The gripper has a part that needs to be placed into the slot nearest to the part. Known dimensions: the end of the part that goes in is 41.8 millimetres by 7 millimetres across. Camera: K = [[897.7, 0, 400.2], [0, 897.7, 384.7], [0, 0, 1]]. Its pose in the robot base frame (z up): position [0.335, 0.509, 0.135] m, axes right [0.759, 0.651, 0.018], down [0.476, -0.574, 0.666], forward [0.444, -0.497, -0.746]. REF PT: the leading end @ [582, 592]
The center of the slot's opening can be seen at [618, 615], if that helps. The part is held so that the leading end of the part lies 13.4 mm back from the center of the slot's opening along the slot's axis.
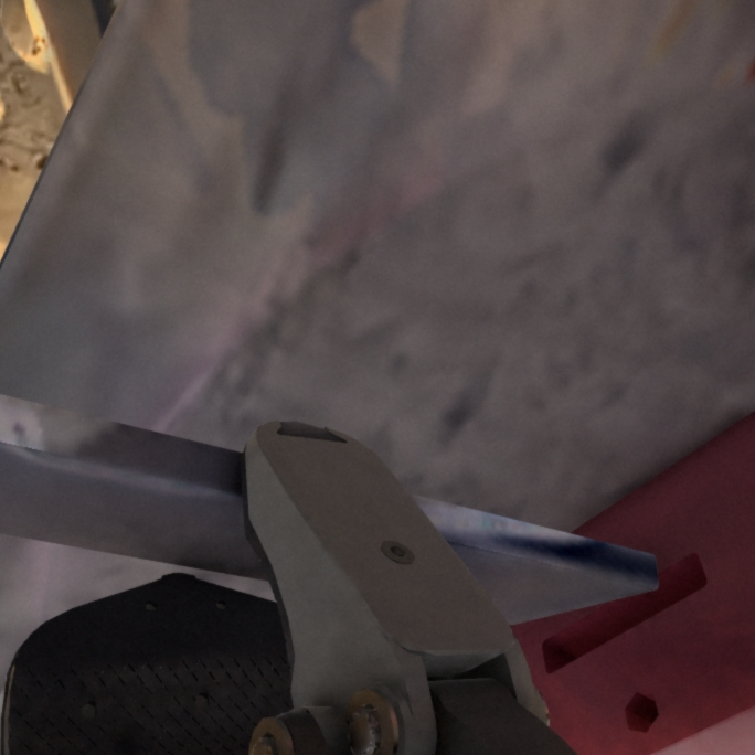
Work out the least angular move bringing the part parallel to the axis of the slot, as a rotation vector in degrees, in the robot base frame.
[0, -9, -9]
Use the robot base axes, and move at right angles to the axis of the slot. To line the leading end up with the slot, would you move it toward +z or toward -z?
-z
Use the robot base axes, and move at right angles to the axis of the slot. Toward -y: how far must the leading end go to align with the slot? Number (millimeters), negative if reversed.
1.4
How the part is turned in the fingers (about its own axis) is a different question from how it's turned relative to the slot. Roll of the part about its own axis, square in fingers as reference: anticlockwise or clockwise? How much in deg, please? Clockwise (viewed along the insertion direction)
clockwise, 18.3 degrees
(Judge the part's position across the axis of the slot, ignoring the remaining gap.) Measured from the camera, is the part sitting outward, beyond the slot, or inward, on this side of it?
Inward
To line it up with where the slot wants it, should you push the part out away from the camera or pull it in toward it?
Push out
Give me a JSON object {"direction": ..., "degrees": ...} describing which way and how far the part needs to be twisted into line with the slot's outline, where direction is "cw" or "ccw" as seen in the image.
{"direction": "ccw", "degrees": 18.9}
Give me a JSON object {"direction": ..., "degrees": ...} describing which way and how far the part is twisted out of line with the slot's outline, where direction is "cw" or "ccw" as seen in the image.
{"direction": "cw", "degrees": 18.9}
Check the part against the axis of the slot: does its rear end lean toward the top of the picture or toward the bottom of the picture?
down
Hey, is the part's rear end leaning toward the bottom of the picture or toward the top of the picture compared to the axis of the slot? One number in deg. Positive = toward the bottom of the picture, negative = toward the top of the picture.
12.9
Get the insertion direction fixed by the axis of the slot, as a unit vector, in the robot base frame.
[1.00, 0.00, 0.00]
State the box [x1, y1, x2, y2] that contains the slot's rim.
[541, 550, 708, 676]
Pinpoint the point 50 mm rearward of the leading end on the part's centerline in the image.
[369, 547]
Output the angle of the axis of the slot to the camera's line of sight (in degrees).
45.0 degrees
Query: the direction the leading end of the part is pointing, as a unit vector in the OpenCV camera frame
[0.84, 0.27, 0.47]
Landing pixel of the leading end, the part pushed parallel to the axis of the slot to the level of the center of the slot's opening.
[625, 617]
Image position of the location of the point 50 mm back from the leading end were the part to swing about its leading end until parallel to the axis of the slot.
[392, 487]
